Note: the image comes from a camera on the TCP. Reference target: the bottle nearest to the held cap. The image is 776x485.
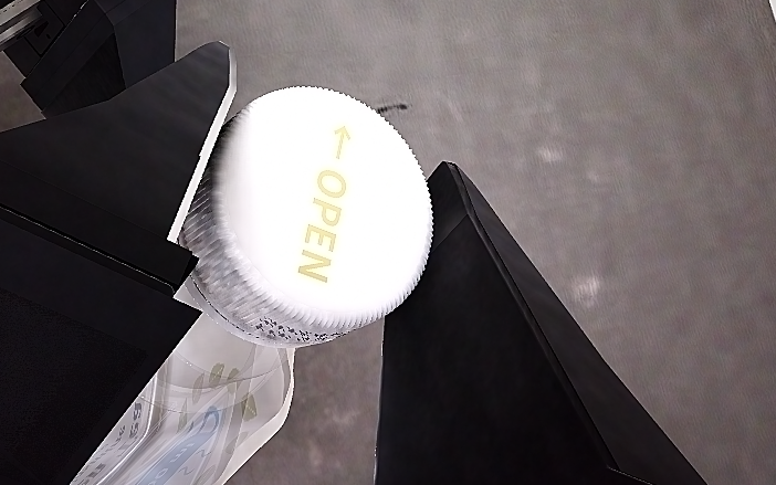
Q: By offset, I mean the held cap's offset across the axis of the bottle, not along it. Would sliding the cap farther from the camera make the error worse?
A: Yes
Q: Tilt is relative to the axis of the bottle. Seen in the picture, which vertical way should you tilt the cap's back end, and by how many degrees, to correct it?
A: Down, 2.9°
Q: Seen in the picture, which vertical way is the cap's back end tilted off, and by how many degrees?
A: Up, 2.9°
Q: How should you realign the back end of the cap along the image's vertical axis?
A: Tilt it down
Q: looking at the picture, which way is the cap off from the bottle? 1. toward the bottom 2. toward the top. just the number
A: 2
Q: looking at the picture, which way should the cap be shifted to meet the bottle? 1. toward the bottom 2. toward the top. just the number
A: 1
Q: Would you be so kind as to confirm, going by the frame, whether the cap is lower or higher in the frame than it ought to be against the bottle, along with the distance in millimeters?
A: Higher, 4 mm
